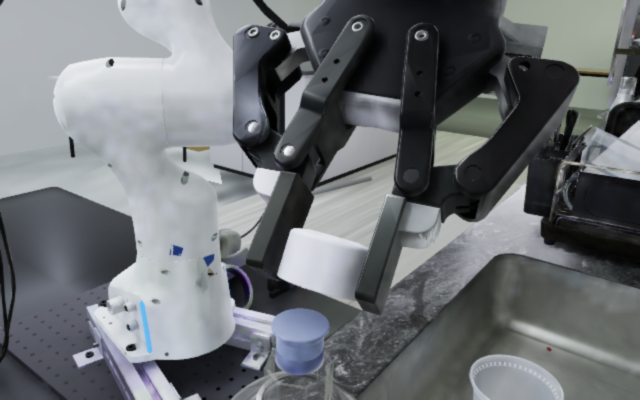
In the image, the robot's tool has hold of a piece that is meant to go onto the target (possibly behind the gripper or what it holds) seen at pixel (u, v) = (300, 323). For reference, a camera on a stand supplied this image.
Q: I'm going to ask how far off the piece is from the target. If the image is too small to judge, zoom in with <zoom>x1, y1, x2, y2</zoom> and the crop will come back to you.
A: <zoom>210, 200, 400, 390</zoom>
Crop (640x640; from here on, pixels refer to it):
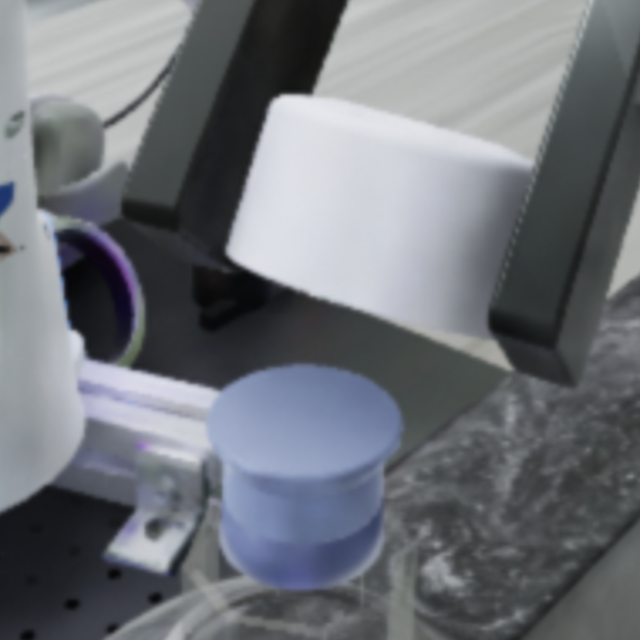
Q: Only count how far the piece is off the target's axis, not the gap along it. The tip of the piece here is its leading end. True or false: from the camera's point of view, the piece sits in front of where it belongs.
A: False
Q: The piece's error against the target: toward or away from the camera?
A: Away
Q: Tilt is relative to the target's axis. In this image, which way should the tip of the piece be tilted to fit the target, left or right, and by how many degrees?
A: Right, 15 degrees
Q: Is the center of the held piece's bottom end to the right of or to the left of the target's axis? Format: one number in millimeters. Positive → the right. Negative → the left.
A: +6.8
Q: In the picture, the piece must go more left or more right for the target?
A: More left
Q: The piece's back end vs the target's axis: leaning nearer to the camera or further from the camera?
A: further
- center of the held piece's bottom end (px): [371, 294]
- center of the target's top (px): [304, 416]
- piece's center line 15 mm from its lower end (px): [409, 156]
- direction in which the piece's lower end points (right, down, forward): [-0.27, 0.96, -0.06]
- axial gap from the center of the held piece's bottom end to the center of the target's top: 11.6 mm
